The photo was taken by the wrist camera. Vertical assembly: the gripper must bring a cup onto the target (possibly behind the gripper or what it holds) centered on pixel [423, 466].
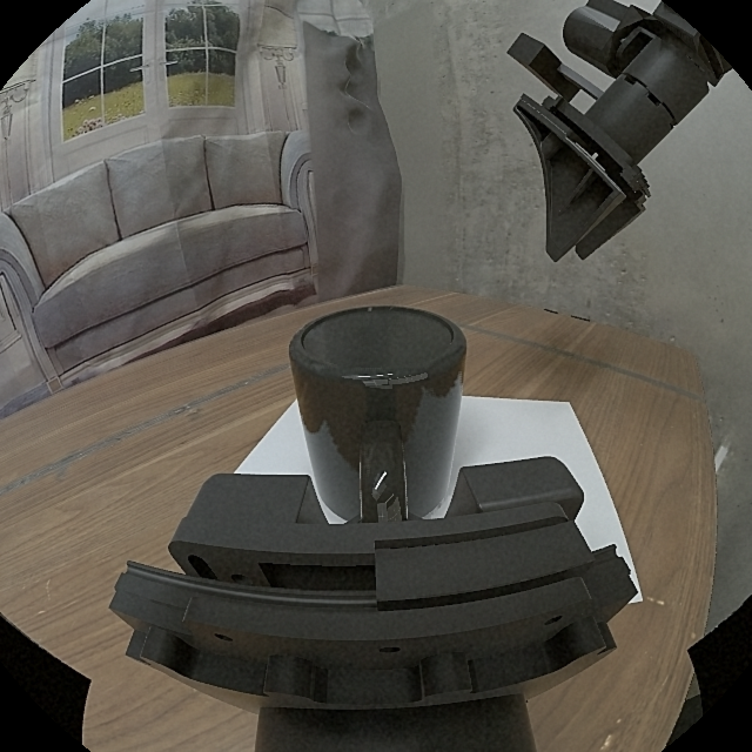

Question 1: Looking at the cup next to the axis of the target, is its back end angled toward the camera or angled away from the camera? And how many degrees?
toward, 4.1°

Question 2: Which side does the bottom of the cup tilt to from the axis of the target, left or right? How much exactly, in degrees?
left, 1.1°

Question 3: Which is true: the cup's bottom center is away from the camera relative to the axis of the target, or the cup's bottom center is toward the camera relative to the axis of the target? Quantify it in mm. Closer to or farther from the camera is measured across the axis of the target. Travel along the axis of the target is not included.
toward, 13.7 mm

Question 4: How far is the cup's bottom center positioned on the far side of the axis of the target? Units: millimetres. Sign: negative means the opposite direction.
-13.7
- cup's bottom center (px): (382, 474)
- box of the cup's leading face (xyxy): [316, 431, 449, 529]
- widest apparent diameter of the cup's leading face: 133 px
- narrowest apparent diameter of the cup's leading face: 97 px
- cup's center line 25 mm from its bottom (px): (381, 448)
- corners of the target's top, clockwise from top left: (308, 385), (569, 402), (643, 601), (182, 537)
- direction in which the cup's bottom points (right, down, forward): [0.04, 0.86, 0.50]
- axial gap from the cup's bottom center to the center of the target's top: 5.7 mm
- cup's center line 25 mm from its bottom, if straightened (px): (381, 446)
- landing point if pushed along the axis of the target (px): (382, 480)
